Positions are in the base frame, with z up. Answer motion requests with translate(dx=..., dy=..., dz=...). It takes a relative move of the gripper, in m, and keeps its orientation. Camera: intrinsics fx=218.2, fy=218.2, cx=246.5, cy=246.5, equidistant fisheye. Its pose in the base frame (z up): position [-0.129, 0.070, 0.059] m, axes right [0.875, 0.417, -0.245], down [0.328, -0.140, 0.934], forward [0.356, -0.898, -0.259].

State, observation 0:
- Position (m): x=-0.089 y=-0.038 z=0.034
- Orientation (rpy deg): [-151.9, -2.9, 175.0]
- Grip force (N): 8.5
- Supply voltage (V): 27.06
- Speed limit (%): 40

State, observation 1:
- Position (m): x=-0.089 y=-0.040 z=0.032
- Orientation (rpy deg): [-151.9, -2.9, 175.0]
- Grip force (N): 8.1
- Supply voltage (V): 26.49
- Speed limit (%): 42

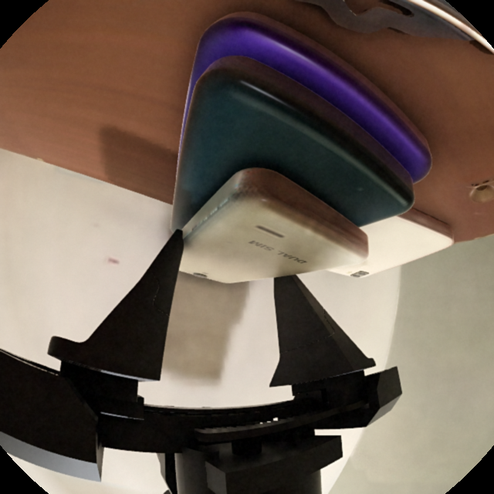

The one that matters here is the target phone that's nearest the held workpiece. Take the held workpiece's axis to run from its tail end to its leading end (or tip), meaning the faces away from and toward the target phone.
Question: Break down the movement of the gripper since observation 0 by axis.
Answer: x=0.000 y=-0.002 z=-0.002
